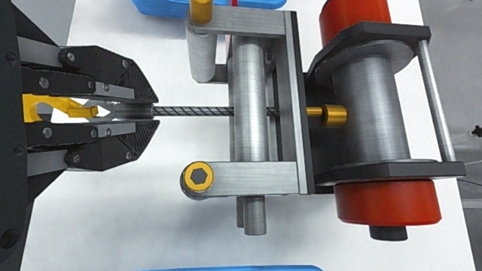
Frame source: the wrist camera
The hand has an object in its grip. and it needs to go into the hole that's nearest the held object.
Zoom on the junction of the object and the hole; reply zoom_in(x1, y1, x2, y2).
zoom_in(250, 60, 350, 160)
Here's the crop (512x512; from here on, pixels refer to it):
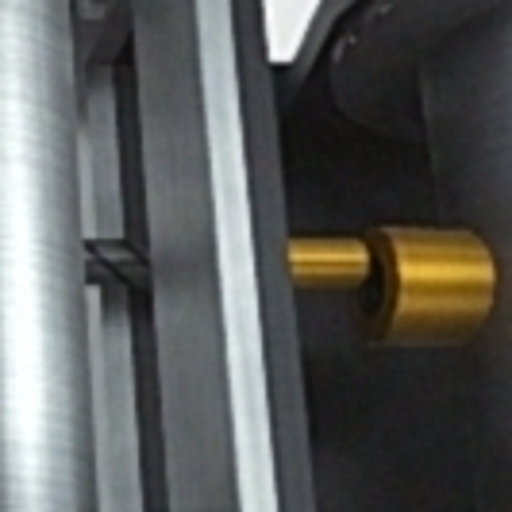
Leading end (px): [359, 263]
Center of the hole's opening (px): [371, 286]
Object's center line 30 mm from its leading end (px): [191, 262]
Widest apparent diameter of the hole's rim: 55 px
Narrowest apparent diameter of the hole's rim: 25 px
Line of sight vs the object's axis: 64°
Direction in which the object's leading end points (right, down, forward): [0.99, -0.01, 0.15]
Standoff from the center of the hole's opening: 2.3 mm
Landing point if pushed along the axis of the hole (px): [372, 263]
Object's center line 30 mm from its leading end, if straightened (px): [190, 259]
